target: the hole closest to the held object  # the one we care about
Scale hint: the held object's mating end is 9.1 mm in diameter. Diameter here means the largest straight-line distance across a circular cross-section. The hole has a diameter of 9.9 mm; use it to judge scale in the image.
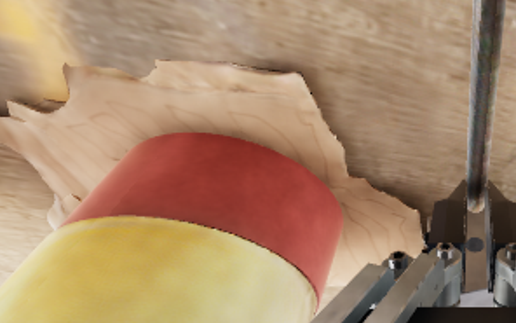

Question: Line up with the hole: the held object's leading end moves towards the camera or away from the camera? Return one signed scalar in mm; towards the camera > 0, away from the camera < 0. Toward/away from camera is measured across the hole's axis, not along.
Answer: -2
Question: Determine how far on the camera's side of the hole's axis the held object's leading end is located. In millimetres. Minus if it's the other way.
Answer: +2
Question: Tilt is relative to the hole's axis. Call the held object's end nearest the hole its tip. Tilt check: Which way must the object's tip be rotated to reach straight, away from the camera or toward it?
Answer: The tip must be rotated 8° toward the camera.
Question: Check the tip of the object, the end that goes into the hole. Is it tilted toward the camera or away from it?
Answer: Away from it
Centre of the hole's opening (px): (475, 244)
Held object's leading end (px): (474, 206)
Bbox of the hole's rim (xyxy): [465, 237, 484, 252]
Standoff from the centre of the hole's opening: 33 mm
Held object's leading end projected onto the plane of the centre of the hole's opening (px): (471, 247)
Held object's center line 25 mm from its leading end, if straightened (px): (478, 167)
